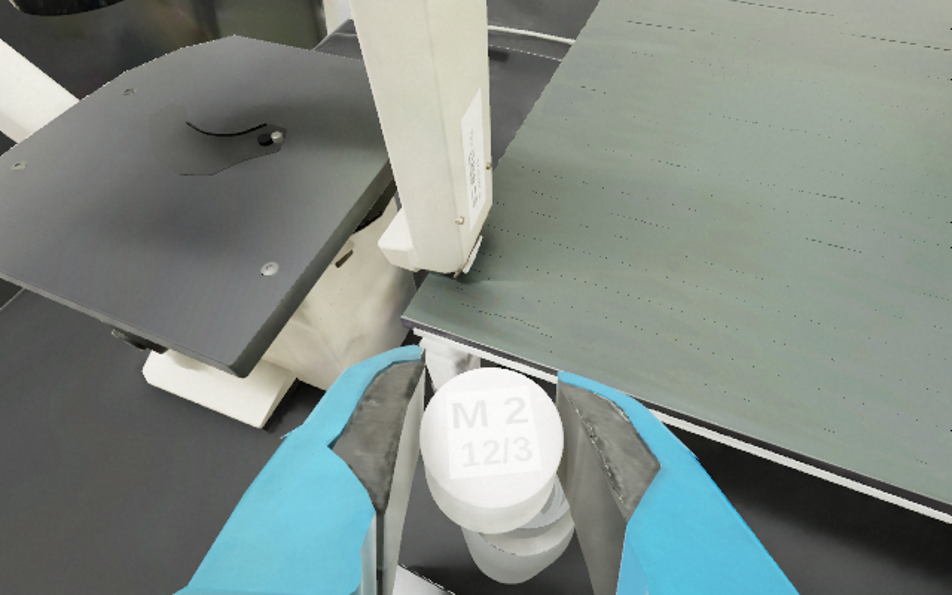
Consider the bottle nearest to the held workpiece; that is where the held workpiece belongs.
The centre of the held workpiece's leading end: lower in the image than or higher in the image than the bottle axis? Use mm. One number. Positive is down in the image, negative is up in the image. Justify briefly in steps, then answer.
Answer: Bottom at [490, 462], bottle at [525, 468]
Gap along the axis ≈ 4.3 mm
Pushed straight on, it lands at [490, 465]
Its miss has a component of 3.4 px up in the image
Scale that way ≈ 3.16 px/mm
Offset = 3.4 / 3.16 = 1.1 mm
Final answer: -1.1
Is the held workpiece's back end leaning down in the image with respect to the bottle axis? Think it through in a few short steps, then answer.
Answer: Bottom at [490, 462]
20 mm back along its center line: [491, 439]
If it were straight, that would be at [490, 443]
The difference has a component of 4.2 px up in the image
At about 3.52 px/mm, that's 4.2 / 3.52 = 1.2 mm
Its back end leans asin(1.2 / 20) = 3° that way, so its bottom points down in the image
Final answer: No
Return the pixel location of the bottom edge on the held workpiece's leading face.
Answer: [491, 533]
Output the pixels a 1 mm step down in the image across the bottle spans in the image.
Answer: 3.2
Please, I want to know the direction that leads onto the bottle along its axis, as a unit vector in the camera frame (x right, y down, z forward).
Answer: [0.03, 0.57, 0.82]
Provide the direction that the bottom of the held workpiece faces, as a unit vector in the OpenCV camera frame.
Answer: [0.01, 0.62, 0.78]
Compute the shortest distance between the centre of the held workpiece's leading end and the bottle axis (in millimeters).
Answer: 11.6 mm
